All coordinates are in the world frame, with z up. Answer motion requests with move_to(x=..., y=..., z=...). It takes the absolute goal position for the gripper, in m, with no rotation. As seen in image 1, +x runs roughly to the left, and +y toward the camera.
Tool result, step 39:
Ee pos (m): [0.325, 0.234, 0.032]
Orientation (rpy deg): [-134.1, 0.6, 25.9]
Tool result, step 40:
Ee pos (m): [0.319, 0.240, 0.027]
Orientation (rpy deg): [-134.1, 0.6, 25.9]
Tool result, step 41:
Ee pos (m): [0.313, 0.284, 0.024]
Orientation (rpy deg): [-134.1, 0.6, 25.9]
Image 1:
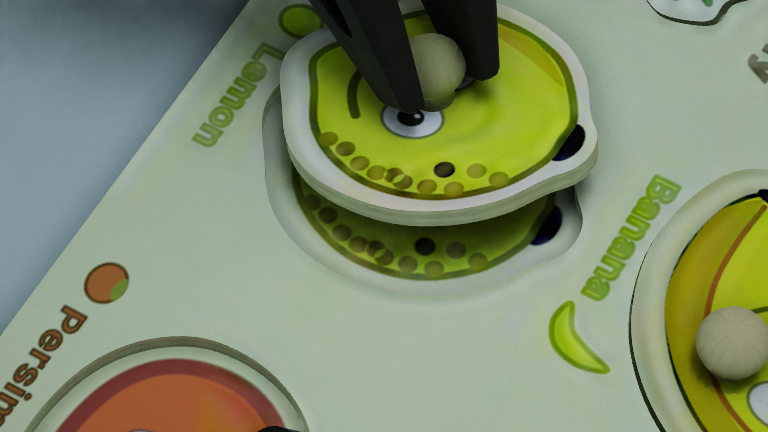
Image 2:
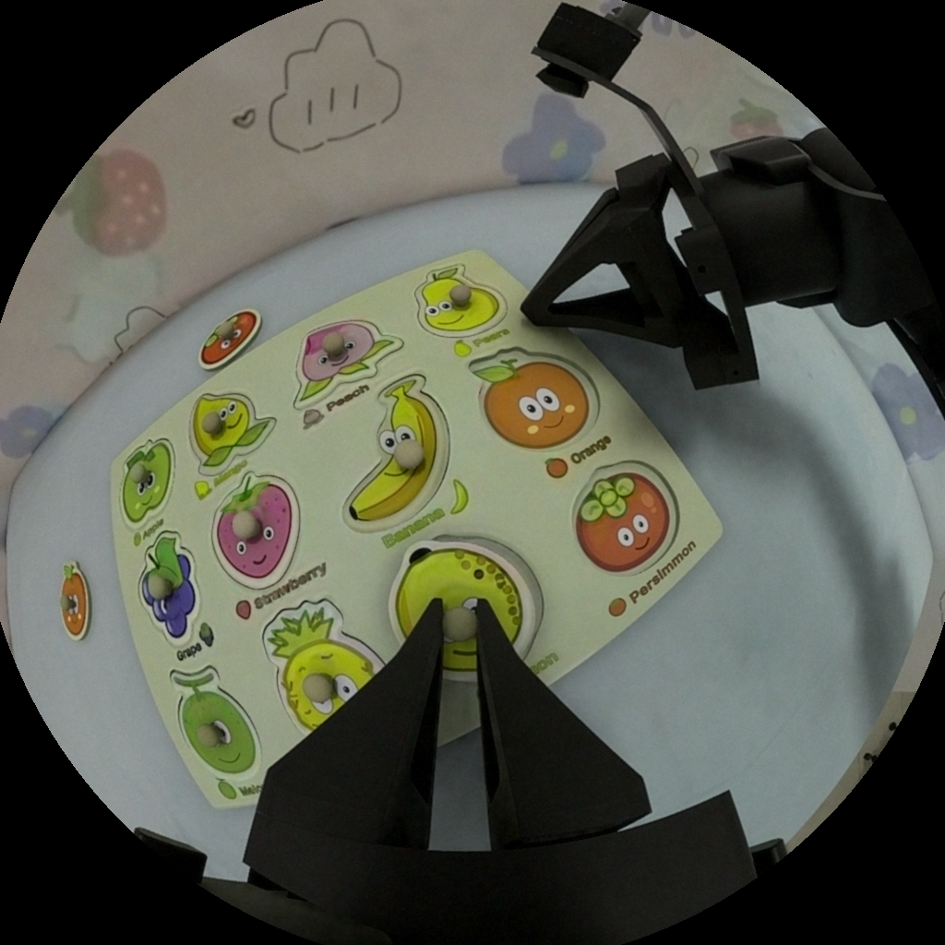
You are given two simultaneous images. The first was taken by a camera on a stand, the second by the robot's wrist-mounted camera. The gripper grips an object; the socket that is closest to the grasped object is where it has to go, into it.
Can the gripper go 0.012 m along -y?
move_to(x=0.313, y=0.272, z=0.024)
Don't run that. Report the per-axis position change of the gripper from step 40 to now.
[-0.006, 0.044, -0.003]
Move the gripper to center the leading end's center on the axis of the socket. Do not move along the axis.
move_to(x=0.316, y=0.289, z=0.024)
